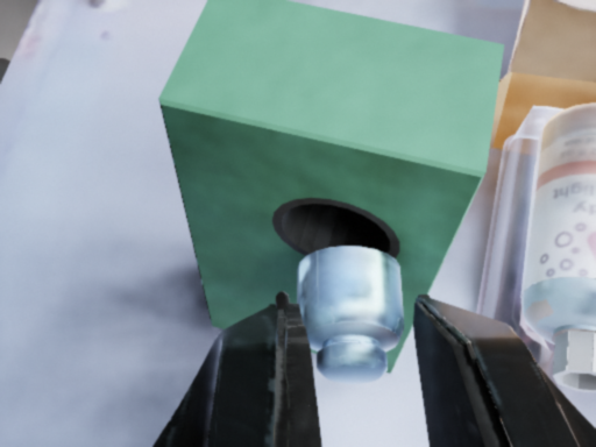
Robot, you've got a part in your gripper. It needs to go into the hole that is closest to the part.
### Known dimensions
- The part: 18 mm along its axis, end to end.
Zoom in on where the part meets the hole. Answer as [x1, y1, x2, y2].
[240, 150, 520, 430]
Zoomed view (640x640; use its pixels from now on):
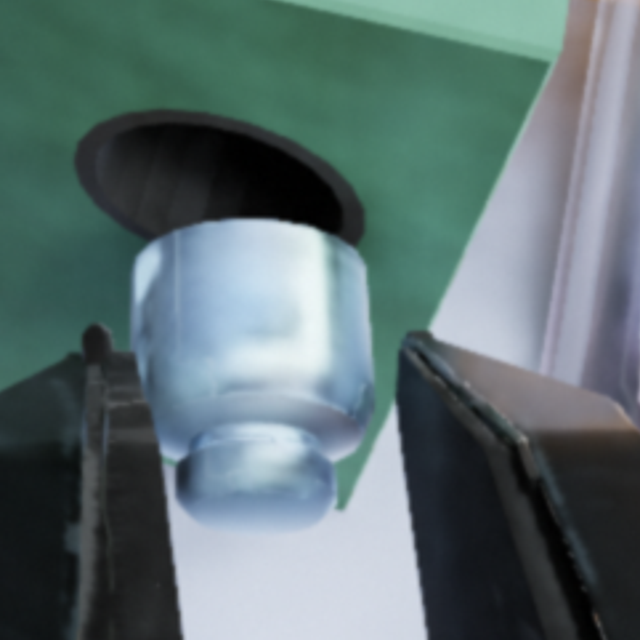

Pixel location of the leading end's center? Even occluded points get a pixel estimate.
(248, 274)

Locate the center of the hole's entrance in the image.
(217, 196)

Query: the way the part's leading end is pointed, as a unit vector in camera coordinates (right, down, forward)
[0.01, -0.85, 0.53]

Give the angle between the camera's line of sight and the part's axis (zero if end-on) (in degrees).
61.9°

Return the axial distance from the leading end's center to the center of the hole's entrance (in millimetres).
4.2 mm

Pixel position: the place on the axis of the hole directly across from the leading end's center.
(204, 245)

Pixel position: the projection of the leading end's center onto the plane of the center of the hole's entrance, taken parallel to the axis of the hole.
(260, 225)

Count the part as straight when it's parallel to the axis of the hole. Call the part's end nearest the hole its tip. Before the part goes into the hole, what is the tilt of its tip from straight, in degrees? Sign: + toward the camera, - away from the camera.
-2.0°

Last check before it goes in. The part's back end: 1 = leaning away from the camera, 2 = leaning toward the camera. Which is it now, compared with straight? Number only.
2

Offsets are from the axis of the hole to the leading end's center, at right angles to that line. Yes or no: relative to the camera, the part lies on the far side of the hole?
Yes

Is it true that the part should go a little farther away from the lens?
No

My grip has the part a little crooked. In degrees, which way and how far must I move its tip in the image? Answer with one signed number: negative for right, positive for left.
-14.3°

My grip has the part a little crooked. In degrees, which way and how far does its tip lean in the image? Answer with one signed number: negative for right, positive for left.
14.3°
